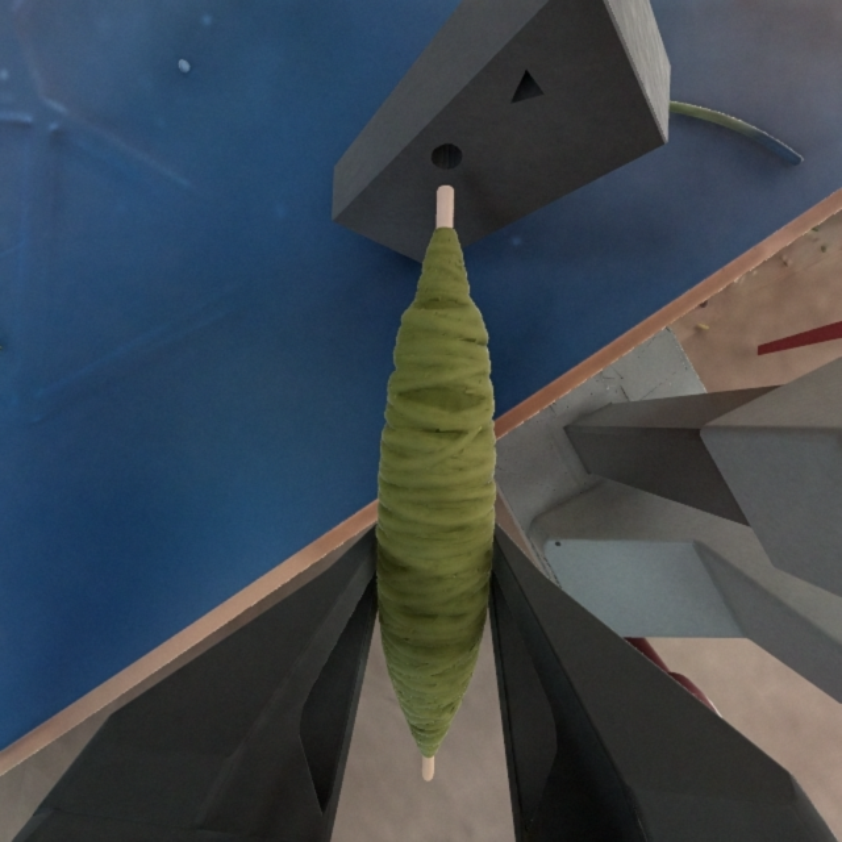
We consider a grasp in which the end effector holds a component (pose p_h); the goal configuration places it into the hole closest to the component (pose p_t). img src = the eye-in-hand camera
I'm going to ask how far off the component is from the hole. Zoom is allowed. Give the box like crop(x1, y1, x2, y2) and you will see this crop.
crop(290, 70, 560, 340)
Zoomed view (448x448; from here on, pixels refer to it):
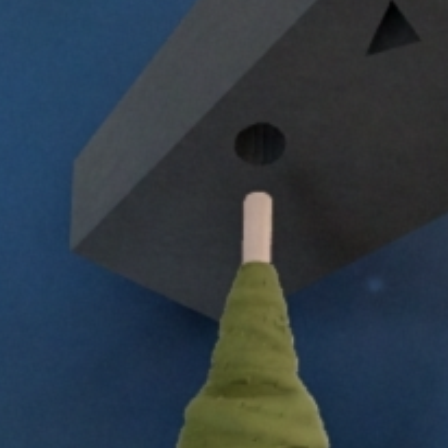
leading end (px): [258, 197]
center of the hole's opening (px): [260, 145]
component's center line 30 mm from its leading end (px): [252, 400]
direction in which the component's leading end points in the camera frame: [0.02, -0.98, -0.19]
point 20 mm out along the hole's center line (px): [254, 269]

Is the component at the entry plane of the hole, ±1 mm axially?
no
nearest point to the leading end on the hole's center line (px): [257, 211]
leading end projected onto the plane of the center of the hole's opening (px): [261, 129]
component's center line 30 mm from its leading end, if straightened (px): [250, 390]

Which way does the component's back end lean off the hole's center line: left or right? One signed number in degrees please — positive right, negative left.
1

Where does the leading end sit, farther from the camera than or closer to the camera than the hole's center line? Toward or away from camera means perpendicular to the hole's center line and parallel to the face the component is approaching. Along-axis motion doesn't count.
closer

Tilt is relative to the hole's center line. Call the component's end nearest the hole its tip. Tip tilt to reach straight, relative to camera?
12° away from the camera.
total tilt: 12 degrees
